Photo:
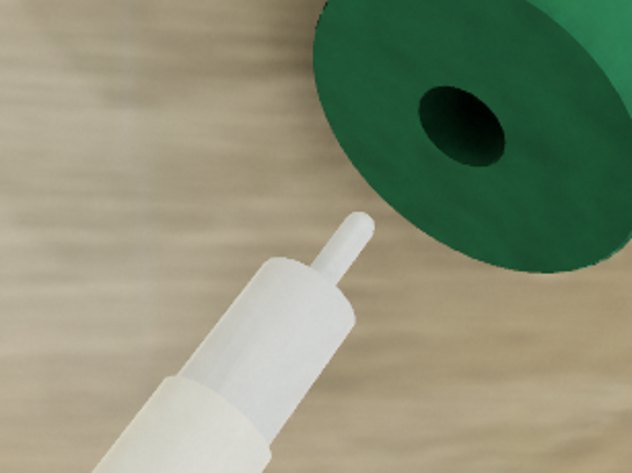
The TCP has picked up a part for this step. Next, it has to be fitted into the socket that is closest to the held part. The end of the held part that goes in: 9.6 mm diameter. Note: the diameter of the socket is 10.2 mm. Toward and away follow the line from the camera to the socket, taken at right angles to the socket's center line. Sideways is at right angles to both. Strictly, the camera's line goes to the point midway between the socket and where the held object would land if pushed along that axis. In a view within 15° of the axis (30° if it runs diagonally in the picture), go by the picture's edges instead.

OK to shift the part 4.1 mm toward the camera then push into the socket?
No. That move goes the wrong way. Tilt the part's rear end 8° up in the image, pivoting on its leading end. Move the part 4.1 mm away from the camera. Then slide it straight in.
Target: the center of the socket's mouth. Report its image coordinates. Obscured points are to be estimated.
[460, 127]
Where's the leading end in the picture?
[366, 216]
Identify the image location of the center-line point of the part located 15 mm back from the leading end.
[280, 332]
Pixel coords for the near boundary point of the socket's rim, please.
[484, 103]
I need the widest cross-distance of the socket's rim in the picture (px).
99
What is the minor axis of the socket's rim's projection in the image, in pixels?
64
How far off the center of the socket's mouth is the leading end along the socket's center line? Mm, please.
18.9 mm
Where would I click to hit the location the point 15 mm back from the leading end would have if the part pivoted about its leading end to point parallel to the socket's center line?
[264, 316]
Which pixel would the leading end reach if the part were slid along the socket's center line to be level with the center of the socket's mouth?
[478, 107]
